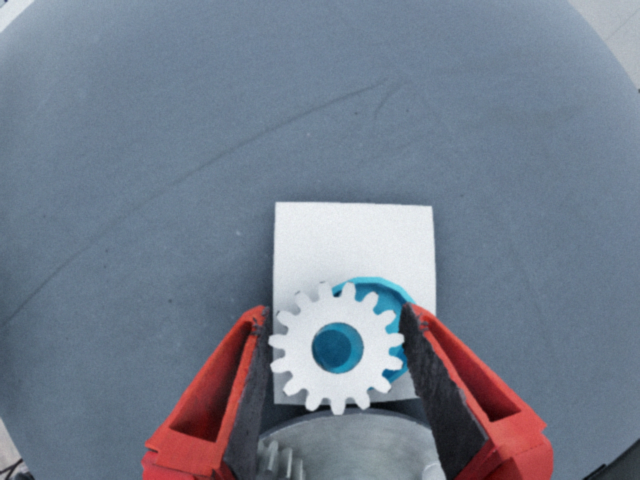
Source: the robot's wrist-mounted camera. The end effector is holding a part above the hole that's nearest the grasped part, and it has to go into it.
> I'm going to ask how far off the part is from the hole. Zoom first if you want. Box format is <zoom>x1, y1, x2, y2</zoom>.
<zoom>160, 160, 480, 480</zoom>
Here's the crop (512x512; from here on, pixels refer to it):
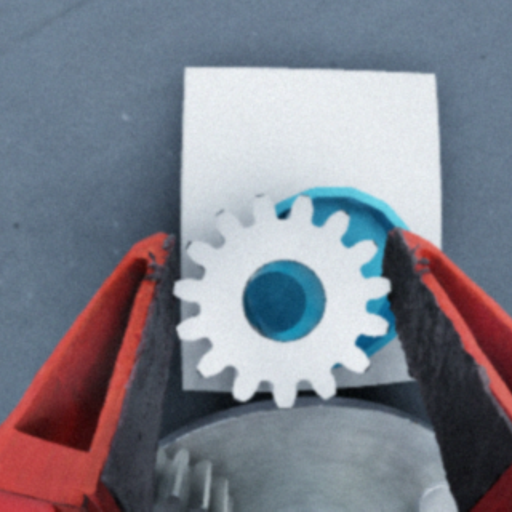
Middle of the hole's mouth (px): x=332, y=280
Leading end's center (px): x=274, y=302
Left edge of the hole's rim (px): x=245, y=282
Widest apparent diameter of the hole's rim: 169 px
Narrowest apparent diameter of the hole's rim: 160 px
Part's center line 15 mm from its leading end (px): x=279, y=301
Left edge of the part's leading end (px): x=186, y=301
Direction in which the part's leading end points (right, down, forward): [-0.03, 0.38, 0.92]
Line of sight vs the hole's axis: 16 degrees
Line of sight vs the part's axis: 4 degrees
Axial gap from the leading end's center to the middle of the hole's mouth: 9.5 mm
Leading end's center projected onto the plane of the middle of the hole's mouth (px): x=271, y=294
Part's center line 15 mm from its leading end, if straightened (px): x=280, y=318
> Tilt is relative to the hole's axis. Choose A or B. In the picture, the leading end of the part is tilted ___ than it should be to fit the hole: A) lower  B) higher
A
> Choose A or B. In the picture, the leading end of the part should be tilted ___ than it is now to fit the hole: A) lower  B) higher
B
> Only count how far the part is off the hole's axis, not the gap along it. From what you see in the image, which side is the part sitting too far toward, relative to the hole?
The left
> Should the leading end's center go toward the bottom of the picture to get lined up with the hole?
No
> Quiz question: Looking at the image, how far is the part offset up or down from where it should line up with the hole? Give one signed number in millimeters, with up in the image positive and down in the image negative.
-3.3 mm
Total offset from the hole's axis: 16.2 mm
